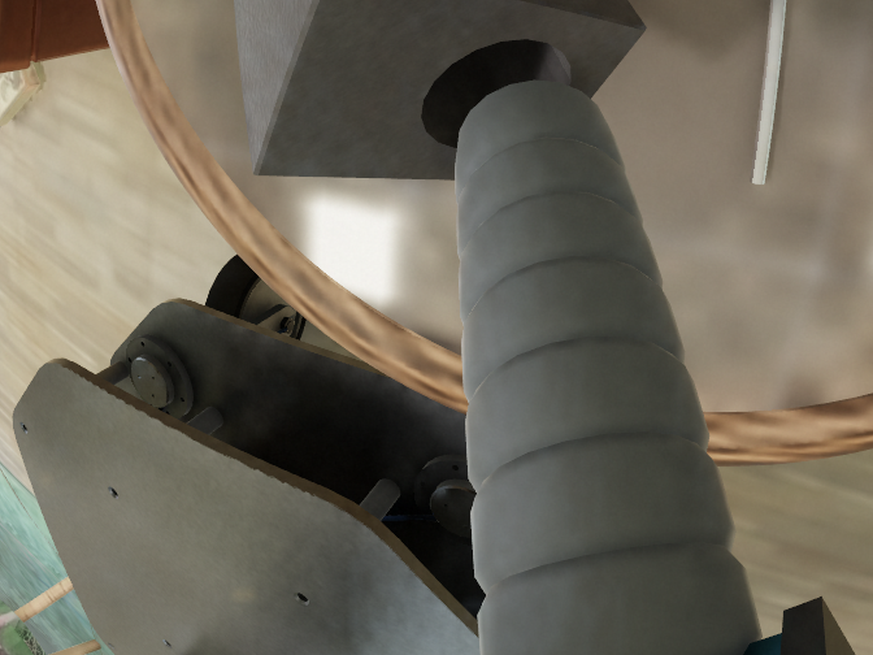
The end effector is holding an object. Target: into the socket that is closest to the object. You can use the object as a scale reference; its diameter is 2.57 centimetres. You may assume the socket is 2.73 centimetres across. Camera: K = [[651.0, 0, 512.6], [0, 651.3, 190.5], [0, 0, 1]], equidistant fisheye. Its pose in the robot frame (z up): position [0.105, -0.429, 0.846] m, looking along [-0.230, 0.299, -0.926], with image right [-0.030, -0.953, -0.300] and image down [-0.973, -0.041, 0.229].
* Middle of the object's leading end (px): (533, 144)
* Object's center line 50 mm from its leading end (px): (583, 419)
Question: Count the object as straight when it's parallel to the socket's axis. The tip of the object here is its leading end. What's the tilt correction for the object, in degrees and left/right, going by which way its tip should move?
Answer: 9.0° left
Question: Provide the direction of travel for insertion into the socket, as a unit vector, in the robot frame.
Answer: [0.68, 0.50, -0.53]
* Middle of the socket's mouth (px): (498, 98)
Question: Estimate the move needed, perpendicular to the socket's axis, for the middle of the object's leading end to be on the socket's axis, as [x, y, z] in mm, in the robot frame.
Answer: [-0.7, 1.8, 0.8]
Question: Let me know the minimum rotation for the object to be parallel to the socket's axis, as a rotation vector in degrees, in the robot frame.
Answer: [14, -18, 1]
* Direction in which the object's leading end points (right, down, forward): [-0.09, -0.66, 0.75]
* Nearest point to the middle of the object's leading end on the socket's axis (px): (521, 149)
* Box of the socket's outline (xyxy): [421, 39, 570, 149]
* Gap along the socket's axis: 11.6 mm
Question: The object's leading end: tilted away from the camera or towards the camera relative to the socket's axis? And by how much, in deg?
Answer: Away, 20.7 degrees
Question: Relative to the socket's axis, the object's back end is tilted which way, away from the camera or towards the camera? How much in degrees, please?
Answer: Towards, 20.7 degrees
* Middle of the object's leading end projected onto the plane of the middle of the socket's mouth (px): (509, 93)
